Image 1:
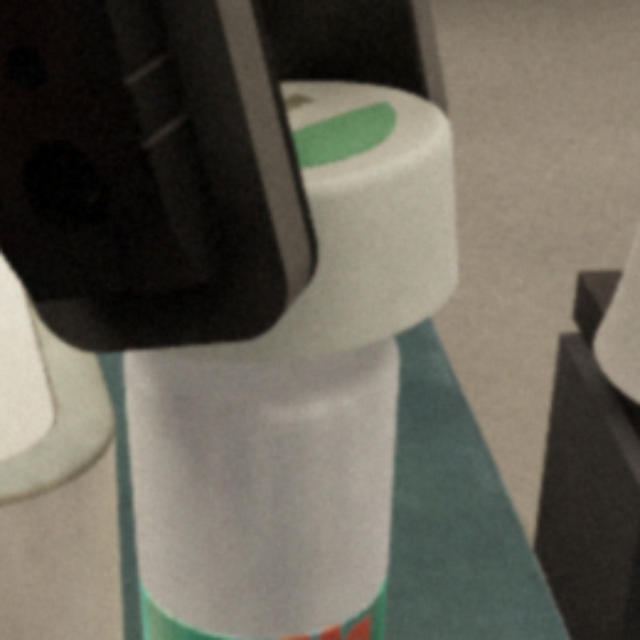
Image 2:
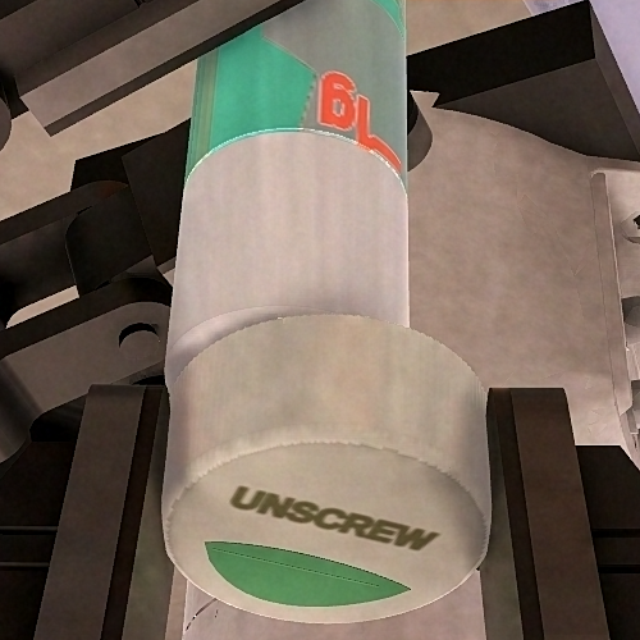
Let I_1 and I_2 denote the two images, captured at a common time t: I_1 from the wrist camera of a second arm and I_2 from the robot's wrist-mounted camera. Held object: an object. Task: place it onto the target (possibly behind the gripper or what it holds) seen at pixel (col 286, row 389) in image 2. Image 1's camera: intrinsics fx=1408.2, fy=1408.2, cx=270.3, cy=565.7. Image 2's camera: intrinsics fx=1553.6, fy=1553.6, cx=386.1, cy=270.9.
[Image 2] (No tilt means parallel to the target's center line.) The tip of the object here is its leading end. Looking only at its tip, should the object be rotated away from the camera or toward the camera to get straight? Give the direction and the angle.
Toward the camera, 5°
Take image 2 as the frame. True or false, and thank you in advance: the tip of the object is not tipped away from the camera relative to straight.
False
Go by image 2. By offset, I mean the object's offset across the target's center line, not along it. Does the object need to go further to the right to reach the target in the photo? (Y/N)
N
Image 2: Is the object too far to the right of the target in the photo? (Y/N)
Y
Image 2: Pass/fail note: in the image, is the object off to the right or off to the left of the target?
Off to the right
